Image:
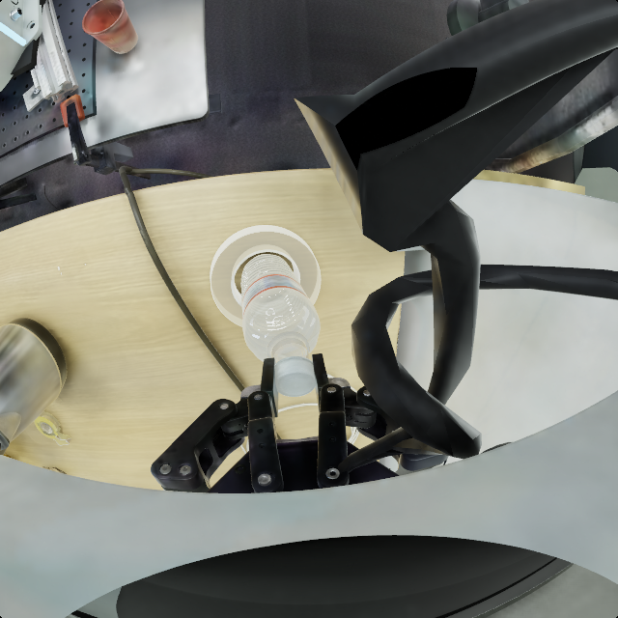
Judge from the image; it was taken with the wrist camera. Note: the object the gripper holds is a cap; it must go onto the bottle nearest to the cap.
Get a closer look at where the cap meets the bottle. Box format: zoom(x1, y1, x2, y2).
zoom(230, 320, 330, 420)
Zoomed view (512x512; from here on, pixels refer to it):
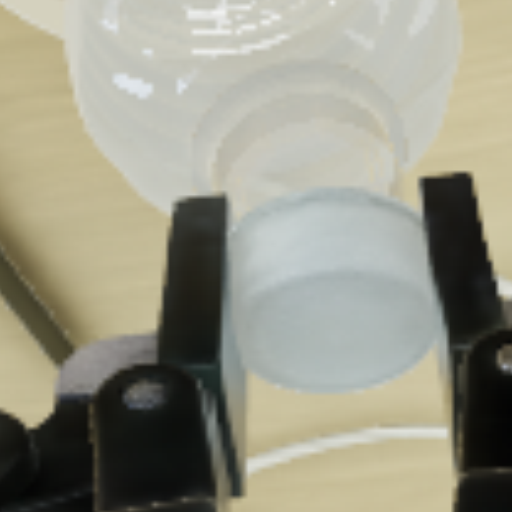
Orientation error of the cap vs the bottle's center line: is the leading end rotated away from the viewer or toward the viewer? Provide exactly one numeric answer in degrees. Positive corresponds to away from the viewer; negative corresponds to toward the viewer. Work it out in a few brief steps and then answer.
Leading end at [328, 261]
10 mm back along its center line: [334, 323]
If it were straight, that would be at [343, 307]
The difference has a component of 13.9 px away from the viewer
At about 6.32 px/mm, that's 13.9 / 6.32 = 2.2 mm
Its back end leans asin(2.2 / 10) = 13° that way, so its leading end points toward the viewer
Answer: -13
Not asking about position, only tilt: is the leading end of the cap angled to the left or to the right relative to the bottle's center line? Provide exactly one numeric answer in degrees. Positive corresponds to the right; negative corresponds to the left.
9
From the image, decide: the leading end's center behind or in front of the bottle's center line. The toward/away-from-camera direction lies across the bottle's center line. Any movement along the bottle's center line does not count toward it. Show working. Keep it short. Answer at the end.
Leading end at [328, 261], bottle at [313, 203]
Gap along the axis ≈ 10.5 mm
Pushed straight on, it lands at [314, 217]
Its miss has a component of 13.8 px away from the viewer
Scale that way ≈ 6.17 px/mm
Offset = 13.8 / 6.17 = 2.2 mm
Answer: Behind
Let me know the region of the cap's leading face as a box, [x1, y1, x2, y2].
[215, 185, 441, 330]
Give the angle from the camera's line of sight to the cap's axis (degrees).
50°
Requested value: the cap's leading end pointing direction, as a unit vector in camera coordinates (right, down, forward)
[-0.10, -0.62, 0.78]
